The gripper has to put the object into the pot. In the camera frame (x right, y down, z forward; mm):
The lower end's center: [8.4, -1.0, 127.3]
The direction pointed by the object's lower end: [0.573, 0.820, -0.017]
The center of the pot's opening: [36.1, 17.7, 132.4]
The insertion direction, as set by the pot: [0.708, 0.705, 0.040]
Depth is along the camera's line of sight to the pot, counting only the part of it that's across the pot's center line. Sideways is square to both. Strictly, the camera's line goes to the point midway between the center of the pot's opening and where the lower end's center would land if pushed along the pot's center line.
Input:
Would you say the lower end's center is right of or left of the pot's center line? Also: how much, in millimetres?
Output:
Left, 6.0 mm
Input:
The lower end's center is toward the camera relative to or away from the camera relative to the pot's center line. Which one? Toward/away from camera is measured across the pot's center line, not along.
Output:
Toward
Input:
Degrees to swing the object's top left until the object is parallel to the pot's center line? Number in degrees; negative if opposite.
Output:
10
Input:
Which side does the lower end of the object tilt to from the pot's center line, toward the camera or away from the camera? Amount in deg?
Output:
Toward, 4 deg
